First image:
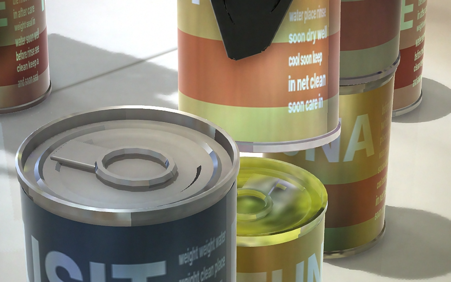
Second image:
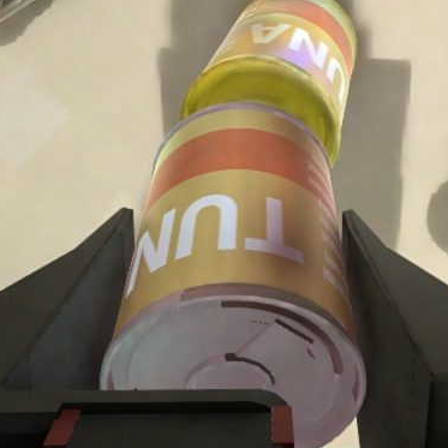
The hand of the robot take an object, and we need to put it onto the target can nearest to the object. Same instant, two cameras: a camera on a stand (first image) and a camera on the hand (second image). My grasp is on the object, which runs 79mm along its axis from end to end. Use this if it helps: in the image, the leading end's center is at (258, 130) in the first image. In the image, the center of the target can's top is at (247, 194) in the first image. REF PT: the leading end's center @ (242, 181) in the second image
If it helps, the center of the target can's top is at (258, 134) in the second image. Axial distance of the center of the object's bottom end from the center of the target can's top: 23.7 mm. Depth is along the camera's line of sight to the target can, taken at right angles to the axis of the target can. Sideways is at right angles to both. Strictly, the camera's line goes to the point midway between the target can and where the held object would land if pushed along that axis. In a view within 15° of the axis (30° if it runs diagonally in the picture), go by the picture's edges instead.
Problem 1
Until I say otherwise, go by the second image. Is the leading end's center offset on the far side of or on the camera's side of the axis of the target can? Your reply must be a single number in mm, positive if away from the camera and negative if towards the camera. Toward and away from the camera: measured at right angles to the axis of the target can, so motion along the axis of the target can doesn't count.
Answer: 3
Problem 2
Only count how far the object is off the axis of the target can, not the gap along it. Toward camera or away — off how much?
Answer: 3 mm away from the camera.
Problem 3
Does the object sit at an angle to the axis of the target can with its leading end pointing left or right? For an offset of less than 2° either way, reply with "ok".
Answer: left
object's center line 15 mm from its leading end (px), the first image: (259, 85)
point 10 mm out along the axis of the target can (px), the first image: (247, 167)
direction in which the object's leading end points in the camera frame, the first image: [-0.01, 0.96, 0.27]
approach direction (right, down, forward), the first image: [-0.01, 0.88, 0.47]
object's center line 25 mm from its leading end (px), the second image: (240, 232)
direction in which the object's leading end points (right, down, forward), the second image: [-0.03, -0.57, 0.82]
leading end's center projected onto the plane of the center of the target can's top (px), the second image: (258, 143)
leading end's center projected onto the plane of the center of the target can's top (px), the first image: (257, 193)
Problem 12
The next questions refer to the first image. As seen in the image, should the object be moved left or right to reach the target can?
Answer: Left
